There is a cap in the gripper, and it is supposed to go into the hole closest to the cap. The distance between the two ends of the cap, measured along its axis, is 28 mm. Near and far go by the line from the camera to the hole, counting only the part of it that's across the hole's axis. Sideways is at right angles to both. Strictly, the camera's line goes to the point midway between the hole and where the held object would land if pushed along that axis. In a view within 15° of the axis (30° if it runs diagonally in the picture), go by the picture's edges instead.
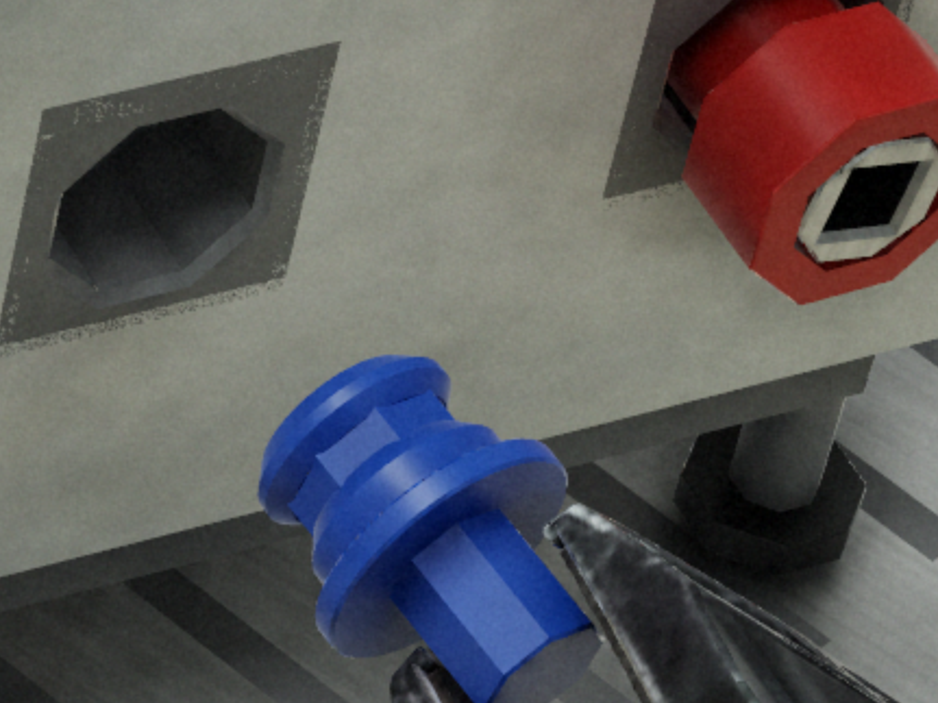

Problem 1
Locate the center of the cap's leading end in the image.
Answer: (336, 417)

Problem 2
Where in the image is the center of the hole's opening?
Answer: (163, 204)

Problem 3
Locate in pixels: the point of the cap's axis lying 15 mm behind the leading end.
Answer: (447, 555)

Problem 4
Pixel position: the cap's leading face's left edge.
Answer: (250, 484)

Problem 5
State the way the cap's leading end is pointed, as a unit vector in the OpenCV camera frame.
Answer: [-0.57, -0.72, 0.39]

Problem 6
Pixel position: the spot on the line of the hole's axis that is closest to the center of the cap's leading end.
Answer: (324, 450)

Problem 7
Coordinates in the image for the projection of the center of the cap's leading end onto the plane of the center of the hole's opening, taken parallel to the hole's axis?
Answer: (175, 172)

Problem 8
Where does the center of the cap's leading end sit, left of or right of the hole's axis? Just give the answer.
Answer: Right

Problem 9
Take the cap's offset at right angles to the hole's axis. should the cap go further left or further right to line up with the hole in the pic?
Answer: further left

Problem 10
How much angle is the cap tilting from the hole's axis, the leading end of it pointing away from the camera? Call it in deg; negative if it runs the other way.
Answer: -12

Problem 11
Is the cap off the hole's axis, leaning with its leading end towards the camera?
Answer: Yes

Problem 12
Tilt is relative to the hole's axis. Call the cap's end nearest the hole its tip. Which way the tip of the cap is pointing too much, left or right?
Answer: It points too much to the left.

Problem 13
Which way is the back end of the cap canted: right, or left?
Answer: It's canted right.

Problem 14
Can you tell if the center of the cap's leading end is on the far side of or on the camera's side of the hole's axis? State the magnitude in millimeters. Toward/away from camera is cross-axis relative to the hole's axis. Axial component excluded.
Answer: 3 mm to the camera's side
